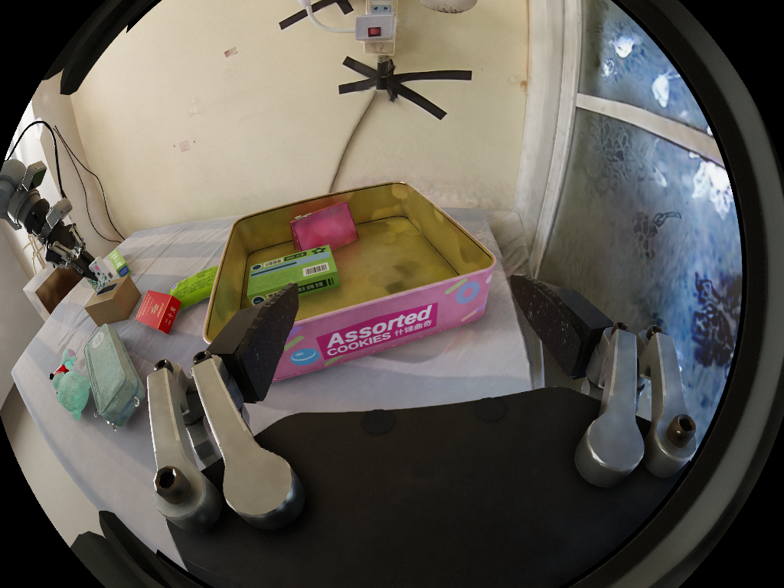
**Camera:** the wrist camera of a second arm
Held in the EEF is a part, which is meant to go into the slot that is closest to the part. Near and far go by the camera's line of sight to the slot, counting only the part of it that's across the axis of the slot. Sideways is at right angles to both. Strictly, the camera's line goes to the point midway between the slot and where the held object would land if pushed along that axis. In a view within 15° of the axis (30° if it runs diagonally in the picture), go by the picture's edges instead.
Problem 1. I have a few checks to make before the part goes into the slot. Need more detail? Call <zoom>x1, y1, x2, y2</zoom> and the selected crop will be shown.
<zoom>60, 230, 160, 330</zoom>
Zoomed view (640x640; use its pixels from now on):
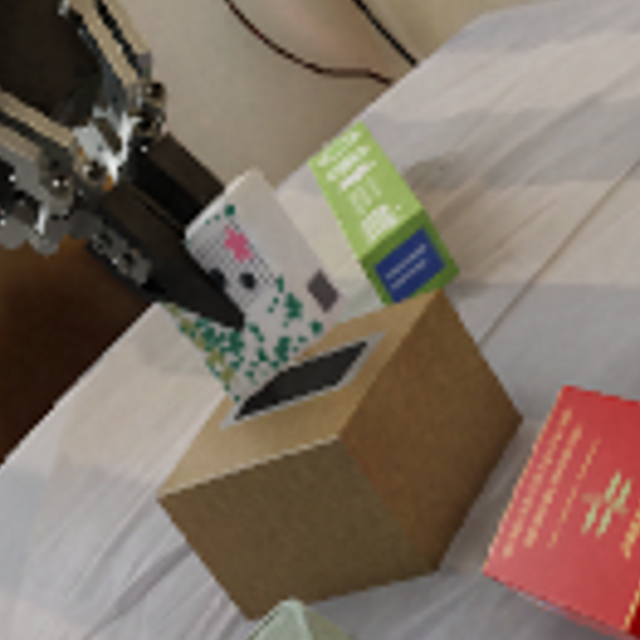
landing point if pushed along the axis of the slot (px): (307, 377)
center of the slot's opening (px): (298, 380)
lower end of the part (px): (293, 355)
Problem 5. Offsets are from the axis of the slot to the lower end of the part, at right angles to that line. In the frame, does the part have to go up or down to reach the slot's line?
It has to go down in the frame.
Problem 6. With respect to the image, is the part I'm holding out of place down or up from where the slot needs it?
up
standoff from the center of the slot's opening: 8 mm
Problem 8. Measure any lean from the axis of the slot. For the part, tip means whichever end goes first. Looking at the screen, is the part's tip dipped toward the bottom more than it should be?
No
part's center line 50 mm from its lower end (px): (195, 223)
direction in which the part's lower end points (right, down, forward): [0.24, 0.71, 0.66]
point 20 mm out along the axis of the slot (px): (264, 326)
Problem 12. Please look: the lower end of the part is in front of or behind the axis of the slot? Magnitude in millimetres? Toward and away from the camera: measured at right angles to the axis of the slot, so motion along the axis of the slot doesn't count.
Unclear from this view: somewhere between 14 mm in front and 8 mm behind. A closer look or another angle would help.
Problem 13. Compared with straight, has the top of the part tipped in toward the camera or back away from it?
It has tipped 9 degrees back away from the camera.
